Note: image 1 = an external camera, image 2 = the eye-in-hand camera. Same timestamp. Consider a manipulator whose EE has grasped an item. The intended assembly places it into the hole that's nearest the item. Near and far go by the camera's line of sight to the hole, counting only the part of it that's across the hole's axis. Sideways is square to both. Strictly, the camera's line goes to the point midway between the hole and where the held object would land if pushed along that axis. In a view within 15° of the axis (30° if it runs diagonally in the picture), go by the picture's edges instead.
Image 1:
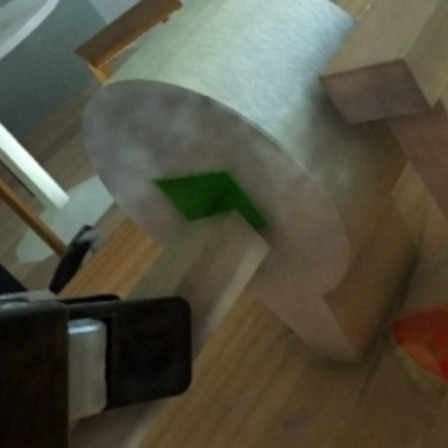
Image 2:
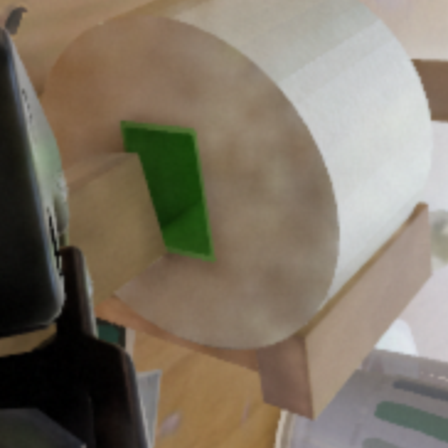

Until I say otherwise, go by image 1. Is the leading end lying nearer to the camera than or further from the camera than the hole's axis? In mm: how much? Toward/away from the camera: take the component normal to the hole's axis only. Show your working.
Image 1: leading end at (226, 234), hole at (210, 202)
Image 2: leading end at (129, 202), hole at (166, 190)
Let g be the gap along the axis, d the offset away from image 1's camera, and s the offset to the right in image 1
s ≈ 8.4 mm
In image 1 it looks 4.2 mm out along the axis: 0.87 g + 0.49 d - 0.01 s = 4.2
In image 2 it looks -2.5 mm across the axis (down is positive): -1.0 d - 0.08 s = -2.5
Solving: g = 3.9 mm, d = 1.8 mm
So: further, 1.8 mm
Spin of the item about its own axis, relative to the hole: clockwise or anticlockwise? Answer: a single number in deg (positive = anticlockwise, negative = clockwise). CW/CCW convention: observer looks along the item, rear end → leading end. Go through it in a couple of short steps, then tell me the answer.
Across its leading end, its midline runs from (208, 215) to (244, 252)
Matched to the hole, that would run from (210, 215) to (241, 253)
So it's rolled about 8° anticlockwise
So: 8
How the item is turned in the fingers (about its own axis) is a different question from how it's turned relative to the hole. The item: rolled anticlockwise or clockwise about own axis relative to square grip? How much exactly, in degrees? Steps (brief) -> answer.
Across its leading end, its midline runs from (208, 215) to (244, 252)
Square in the fingers, that would run from (210, 215) to (242, 253)
So it's rolled about 8° anticlockwise
So: anticlockwise, 8°
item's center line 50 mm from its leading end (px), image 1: (111, 394)
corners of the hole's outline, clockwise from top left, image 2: (123, 126), (192, 134), (211, 256), (143, 240)
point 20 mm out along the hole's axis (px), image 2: (110, 228)
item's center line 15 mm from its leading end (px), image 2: (87, 230)
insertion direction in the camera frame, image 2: [0.68, -0.35, 0.64]
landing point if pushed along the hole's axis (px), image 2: (140, 195)
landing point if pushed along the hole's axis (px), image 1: (234, 223)
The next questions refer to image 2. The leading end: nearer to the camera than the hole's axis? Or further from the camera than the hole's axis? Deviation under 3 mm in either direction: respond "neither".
further
